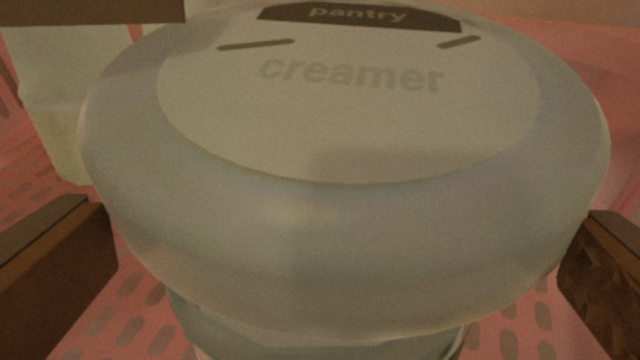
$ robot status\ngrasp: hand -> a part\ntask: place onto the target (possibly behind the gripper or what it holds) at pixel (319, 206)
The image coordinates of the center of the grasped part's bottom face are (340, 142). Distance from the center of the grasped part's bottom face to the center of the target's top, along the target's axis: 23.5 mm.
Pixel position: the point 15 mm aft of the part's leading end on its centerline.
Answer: (342, 76)
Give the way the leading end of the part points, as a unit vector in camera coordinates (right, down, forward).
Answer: [0.00, 0.75, 0.66]
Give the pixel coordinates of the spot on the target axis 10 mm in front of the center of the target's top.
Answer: (318, 174)
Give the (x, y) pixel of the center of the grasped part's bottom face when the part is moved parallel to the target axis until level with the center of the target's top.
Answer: (338, 225)
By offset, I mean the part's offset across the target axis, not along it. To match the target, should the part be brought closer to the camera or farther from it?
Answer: Farther
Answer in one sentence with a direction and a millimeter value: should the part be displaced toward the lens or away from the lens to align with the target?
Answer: It should be displaced 7 mm away from the lens.
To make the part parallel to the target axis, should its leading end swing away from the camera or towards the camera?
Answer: Towards
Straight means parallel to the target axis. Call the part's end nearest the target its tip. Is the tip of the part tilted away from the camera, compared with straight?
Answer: Yes
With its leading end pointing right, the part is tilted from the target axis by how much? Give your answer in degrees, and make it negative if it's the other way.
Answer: -1
